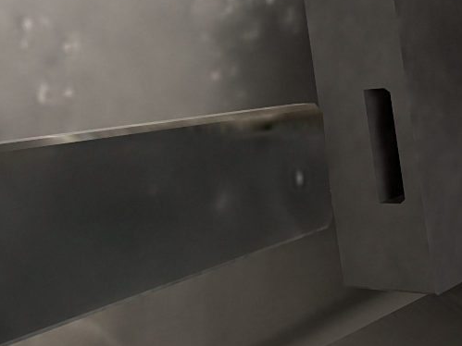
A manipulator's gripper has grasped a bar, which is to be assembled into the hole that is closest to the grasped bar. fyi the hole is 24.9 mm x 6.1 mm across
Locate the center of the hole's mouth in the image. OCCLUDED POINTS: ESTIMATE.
(384, 145)

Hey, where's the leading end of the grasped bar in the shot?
(319, 162)

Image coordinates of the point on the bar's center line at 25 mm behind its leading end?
(234, 184)

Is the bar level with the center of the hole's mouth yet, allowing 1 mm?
no

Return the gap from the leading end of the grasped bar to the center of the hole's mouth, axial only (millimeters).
32

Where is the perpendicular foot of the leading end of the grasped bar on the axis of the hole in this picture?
(298, 169)

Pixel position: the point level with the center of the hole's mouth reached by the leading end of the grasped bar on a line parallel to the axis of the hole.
(403, 139)

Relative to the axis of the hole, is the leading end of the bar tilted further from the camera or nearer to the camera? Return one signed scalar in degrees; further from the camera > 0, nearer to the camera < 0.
0

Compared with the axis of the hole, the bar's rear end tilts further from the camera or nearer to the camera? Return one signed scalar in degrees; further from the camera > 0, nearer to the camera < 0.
0

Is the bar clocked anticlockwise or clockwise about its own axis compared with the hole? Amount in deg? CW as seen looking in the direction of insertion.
2° clockwise

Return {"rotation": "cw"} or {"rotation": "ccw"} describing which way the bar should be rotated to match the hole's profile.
{"rotation": "ccw"}

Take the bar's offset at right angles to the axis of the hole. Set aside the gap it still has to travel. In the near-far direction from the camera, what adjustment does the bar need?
Move it farther from the camera.

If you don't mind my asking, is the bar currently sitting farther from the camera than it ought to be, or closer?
closer

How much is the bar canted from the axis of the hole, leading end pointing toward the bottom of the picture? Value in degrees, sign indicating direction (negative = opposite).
+1
